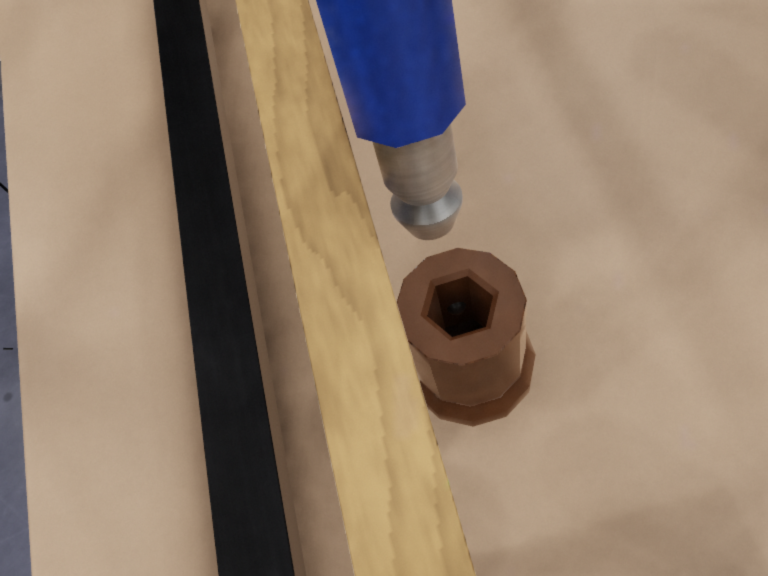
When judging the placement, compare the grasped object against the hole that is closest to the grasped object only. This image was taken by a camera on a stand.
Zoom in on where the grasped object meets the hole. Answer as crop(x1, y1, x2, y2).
crop(240, 0, 690, 450)
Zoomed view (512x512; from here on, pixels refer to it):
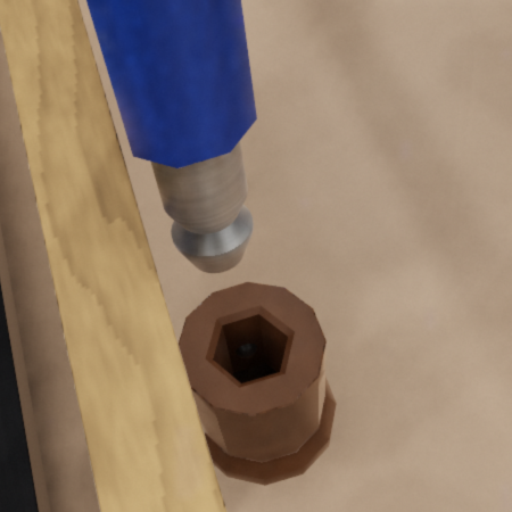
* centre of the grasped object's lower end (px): (217, 253)
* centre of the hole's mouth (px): (247, 345)
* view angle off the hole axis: 27°
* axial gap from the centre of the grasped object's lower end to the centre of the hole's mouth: 36 mm
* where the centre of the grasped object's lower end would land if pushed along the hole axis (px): (229, 357)
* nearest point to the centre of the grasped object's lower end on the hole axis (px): (240, 239)
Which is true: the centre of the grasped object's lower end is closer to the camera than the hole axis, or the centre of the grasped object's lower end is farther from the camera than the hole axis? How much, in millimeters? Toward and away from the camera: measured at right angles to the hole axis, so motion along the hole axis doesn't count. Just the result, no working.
closer, 2 mm
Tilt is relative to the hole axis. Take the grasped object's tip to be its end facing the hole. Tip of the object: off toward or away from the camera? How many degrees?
Toward, 10°
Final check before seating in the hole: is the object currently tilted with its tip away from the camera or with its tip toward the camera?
It is tilted with its tip 10° toward the camera.
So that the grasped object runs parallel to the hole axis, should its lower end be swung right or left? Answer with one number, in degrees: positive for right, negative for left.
-4
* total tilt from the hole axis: 11°
